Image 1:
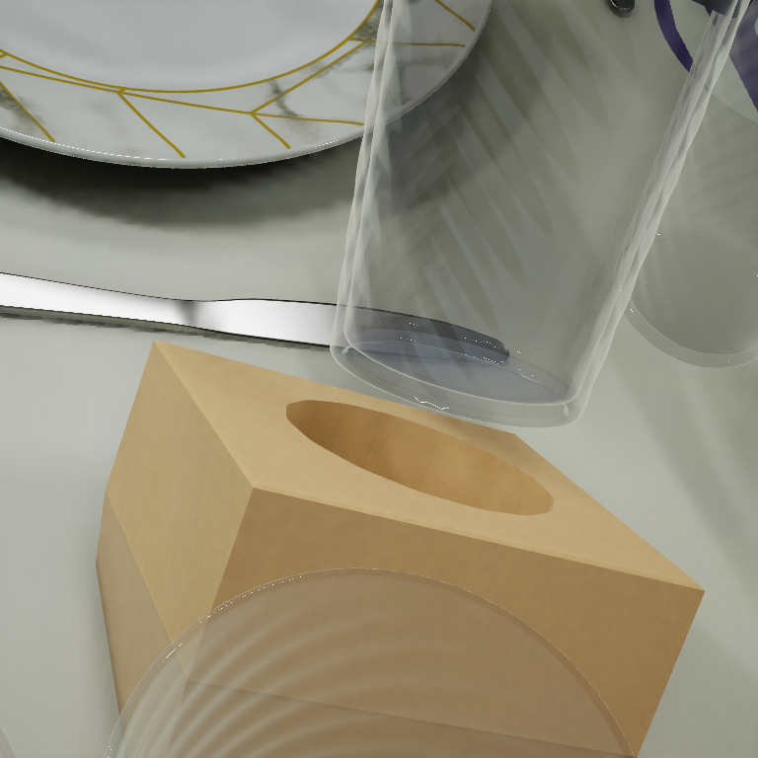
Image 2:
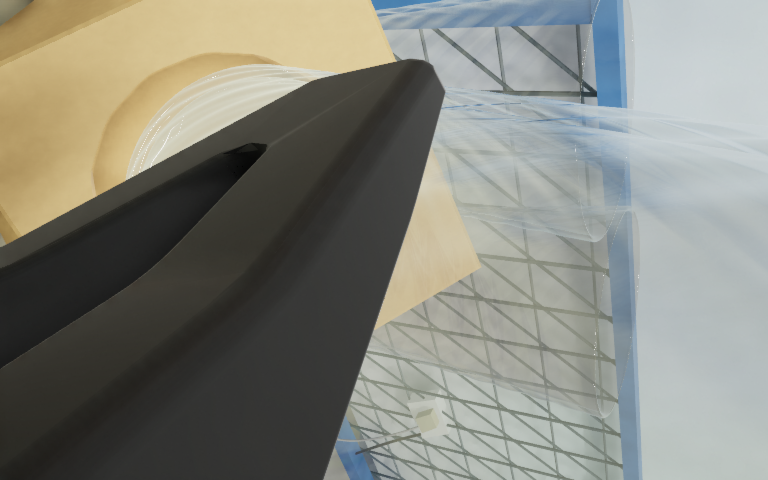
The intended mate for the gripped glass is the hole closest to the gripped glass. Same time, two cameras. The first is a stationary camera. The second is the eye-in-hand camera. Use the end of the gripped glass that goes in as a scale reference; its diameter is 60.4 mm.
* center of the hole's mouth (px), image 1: [420, 454]
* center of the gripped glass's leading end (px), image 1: [455, 382]
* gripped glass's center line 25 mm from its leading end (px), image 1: [484, 273]
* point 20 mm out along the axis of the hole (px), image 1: [450, 371]
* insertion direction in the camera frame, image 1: [-0.33, 0.93, 0.18]
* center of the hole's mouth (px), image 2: [232, 187]
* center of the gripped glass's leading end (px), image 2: [259, 195]
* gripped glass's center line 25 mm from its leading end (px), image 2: [293, 231]
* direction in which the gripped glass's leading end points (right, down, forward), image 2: [-0.40, -0.33, 0.86]
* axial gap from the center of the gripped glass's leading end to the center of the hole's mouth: 18.7 mm
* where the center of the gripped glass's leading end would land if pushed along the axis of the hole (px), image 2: [245, 179]
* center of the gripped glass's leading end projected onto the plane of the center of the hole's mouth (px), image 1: [426, 460]

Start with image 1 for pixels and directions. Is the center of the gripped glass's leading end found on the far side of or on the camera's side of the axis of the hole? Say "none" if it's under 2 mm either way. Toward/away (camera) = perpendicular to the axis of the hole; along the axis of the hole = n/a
camera's side

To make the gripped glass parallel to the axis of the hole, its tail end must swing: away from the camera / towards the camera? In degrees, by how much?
4 degrees away

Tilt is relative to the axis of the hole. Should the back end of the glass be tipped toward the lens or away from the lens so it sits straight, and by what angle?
Away from the lens, 4°

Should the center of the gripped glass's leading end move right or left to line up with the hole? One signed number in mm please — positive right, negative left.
-1.7

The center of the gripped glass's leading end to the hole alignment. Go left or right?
left

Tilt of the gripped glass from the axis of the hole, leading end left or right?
right

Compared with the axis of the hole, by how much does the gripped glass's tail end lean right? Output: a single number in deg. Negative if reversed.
-5

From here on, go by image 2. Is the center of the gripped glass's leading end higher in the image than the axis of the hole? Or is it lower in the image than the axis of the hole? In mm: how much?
1.6 mm higher

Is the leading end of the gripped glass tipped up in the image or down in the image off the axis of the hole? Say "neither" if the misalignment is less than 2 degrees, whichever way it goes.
up
